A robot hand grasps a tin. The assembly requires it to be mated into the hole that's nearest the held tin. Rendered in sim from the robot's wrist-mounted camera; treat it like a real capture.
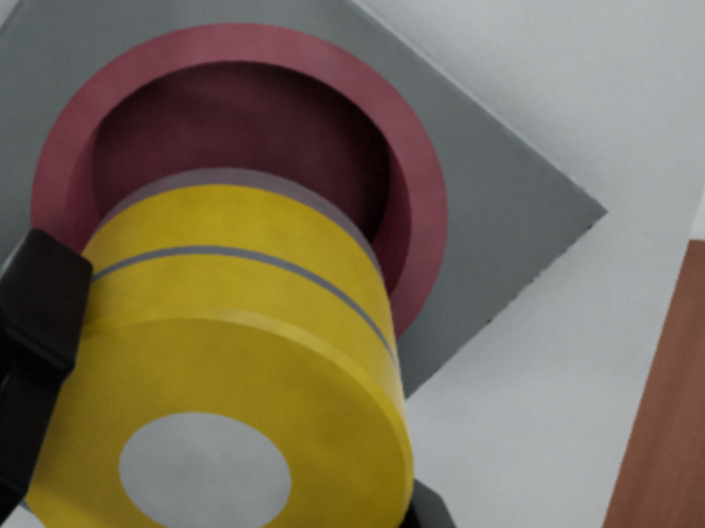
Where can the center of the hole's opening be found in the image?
(235, 231)
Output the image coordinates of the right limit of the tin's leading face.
(384, 320)
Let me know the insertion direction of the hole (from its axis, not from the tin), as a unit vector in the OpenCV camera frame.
[0.06, -0.35, 0.93]
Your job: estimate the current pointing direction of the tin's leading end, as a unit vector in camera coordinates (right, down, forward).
[0.11, -0.45, 0.88]
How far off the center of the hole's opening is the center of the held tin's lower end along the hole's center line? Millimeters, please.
2 mm
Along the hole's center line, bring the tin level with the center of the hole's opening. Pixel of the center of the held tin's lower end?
(230, 295)
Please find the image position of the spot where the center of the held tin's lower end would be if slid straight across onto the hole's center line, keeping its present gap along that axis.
(235, 239)
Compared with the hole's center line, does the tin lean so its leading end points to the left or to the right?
right
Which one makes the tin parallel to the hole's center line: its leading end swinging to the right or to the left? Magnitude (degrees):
3 deg left
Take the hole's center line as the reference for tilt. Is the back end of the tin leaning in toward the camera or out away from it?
away
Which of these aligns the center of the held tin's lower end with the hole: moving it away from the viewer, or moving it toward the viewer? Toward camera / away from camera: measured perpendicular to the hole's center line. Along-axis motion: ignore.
toward
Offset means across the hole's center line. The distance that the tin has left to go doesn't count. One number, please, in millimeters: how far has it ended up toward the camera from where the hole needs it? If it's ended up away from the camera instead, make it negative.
-9 mm
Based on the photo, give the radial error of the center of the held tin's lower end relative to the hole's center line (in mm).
9
